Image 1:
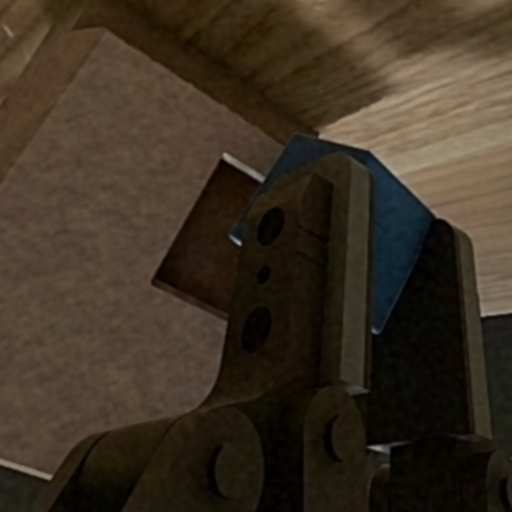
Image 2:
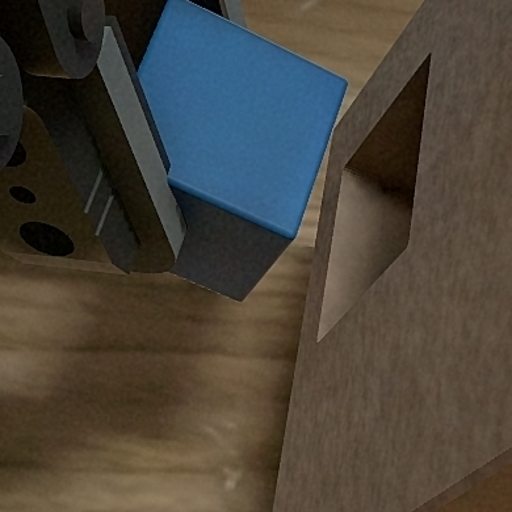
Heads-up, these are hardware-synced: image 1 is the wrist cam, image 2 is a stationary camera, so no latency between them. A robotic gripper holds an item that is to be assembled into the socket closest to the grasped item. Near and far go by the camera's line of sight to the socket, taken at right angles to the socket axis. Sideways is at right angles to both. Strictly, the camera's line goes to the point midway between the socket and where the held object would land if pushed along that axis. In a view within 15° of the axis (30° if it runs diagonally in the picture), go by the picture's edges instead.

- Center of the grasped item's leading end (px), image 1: (298, 212)
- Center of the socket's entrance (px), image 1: (241, 244)
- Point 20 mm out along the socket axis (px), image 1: (284, 268)
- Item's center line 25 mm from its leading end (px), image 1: (374, 242)
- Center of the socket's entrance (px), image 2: (372, 202)
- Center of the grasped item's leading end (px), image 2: (294, 196)
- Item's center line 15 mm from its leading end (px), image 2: (192, 149)
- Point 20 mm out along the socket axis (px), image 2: (226, 150)
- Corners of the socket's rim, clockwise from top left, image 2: (431, 49), (408, 246), (316, 344), (343, 168)
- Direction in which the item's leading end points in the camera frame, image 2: [0.88, 0.37, 0.30]
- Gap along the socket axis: 7 mm
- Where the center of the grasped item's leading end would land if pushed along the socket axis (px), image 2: (343, 213)
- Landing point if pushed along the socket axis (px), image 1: (283, 205)

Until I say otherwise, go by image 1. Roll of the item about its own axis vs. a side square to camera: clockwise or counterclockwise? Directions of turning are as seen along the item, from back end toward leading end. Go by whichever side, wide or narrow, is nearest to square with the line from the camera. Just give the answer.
Clockwise

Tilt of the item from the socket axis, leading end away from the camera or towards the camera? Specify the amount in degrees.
Towards, 7°

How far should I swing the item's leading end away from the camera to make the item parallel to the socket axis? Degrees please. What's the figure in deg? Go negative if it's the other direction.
7

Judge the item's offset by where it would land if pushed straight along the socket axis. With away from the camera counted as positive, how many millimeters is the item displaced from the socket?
6 mm

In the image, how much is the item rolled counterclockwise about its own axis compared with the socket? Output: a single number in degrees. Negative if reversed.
-6

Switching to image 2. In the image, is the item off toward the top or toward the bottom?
Bottom

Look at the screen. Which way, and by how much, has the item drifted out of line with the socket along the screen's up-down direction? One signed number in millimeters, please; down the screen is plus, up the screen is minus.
+3 mm
